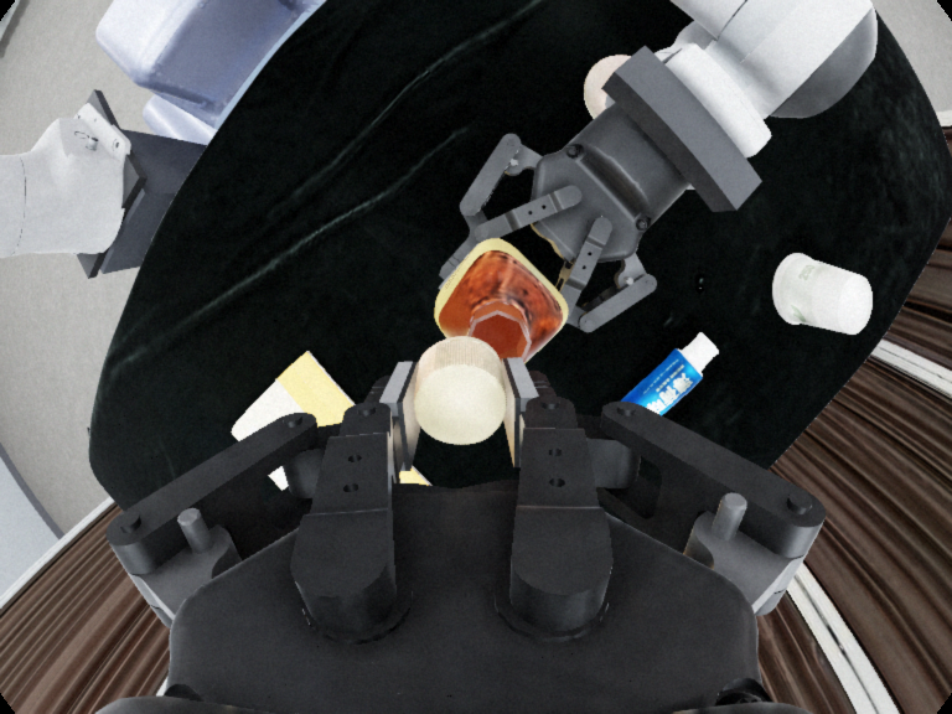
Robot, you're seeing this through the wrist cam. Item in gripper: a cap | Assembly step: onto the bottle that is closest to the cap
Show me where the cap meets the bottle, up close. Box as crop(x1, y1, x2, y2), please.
crop(320, 260, 560, 500)
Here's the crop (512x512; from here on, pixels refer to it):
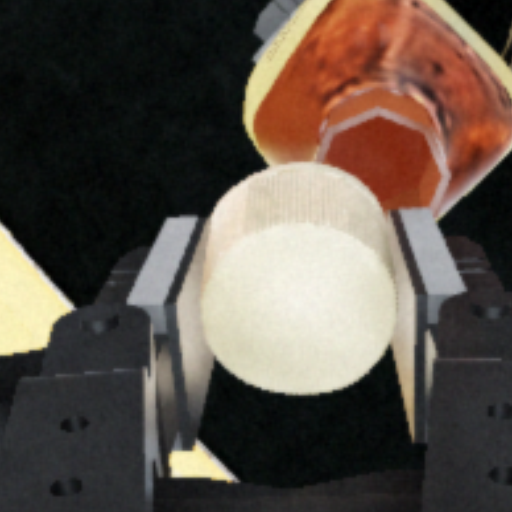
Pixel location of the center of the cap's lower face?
(298, 242)
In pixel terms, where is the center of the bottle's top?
(379, 177)
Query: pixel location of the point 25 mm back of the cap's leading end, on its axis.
(297, 313)
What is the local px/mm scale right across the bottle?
5.8
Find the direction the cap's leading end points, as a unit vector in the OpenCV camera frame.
[-0.03, -0.38, 0.93]
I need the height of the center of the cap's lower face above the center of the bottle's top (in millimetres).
3 mm
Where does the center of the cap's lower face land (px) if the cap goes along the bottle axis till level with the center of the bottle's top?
(300, 236)
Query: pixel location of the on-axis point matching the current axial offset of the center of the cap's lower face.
(379, 182)
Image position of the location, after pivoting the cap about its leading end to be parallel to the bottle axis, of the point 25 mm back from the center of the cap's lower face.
(282, 300)
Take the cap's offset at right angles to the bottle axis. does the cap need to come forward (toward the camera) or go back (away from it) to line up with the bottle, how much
forward, 13 mm
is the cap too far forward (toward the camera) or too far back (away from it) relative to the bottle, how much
too far back, 13 mm
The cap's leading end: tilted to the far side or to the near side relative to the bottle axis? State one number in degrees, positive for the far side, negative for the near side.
-4.1
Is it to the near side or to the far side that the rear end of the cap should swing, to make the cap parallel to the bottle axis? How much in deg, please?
Near side, 4.1 deg
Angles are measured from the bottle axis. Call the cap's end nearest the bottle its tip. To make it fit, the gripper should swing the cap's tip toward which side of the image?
Right
